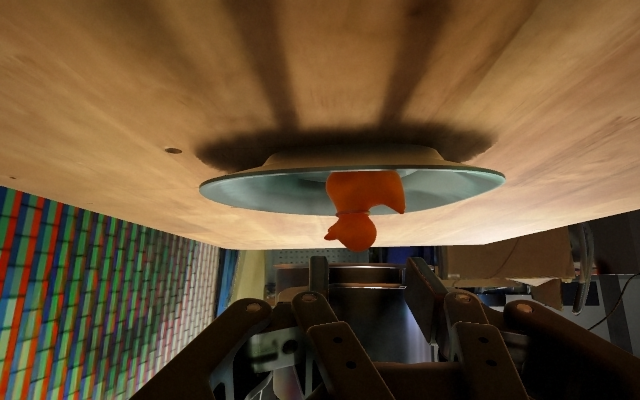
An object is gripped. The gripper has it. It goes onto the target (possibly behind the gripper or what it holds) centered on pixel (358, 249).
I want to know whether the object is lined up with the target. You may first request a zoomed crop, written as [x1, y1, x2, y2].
[250, 130, 520, 400]
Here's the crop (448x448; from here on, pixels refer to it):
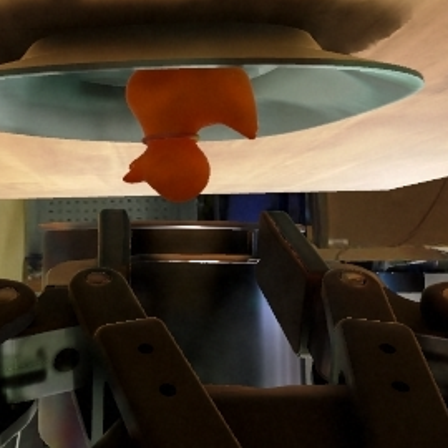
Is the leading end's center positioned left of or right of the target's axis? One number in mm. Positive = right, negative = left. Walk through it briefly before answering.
Leading end at [168, 225], target at [179, 198]
Gap along the axis ≈ 9.6 mm
Pushed straight on, it lands at [167, 199]
Its miss has a component of 12.0 px left
Scale that way ≈ 2.73 px/mm
Offset = 12.0 / 2.73 = 4.4 mm
Answer: -4.4
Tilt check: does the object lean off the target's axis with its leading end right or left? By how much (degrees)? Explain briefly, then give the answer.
Leading end at [168, 225]
30 mm back along its center line: [169, 311]
If it were straight, that would be at [171, 311]
The difference has a component of 1.9 px left
At about 2.83 px/mm, that's 1.9 / 2.83 = 0.7 mm
Its rear end leans asin(0.7 / 30) = 1° that way, so its leading end points right
Answer: Right, 1 deg
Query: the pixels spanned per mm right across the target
2.7
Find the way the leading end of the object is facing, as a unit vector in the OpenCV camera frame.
[0.00, -0.98, 0.22]
